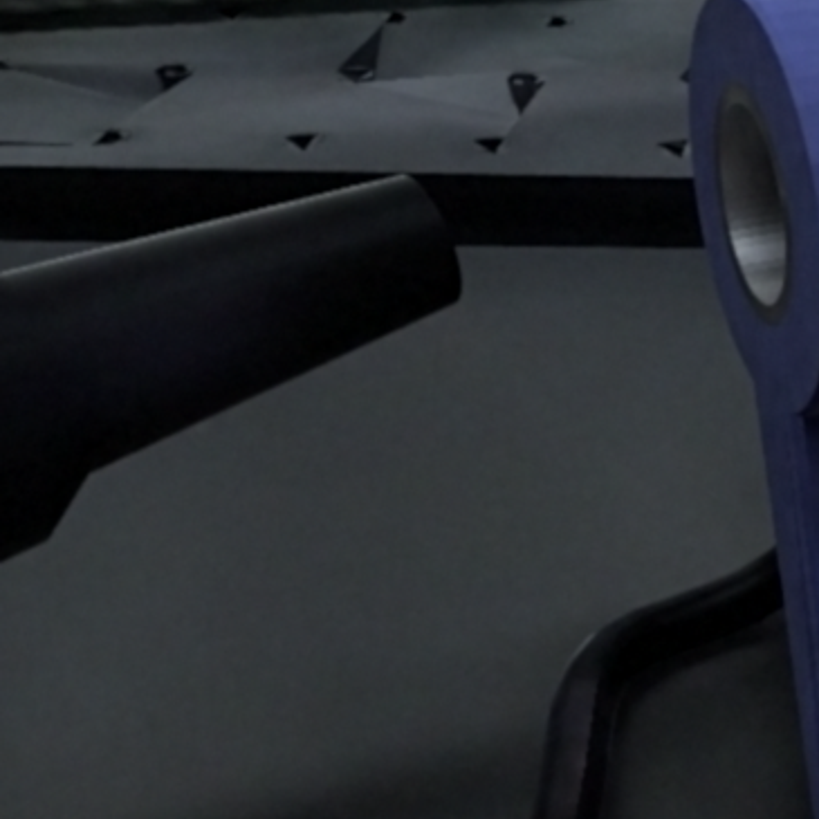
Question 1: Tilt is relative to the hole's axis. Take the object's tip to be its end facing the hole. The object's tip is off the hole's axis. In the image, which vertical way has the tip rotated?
Up
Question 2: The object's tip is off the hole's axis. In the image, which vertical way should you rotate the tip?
Down
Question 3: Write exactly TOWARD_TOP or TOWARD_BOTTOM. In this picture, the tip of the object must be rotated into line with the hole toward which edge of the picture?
TOWARD_BOTTOM
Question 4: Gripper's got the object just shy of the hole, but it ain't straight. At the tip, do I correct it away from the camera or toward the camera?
Toward
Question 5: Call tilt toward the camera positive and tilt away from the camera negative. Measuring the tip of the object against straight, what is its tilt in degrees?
-11°
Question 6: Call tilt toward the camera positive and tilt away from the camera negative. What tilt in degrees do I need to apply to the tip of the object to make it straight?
+11°
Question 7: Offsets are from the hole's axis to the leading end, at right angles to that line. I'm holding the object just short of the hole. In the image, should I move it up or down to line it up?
down
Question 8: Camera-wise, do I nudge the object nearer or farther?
nearer
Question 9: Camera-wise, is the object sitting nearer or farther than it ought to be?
farther
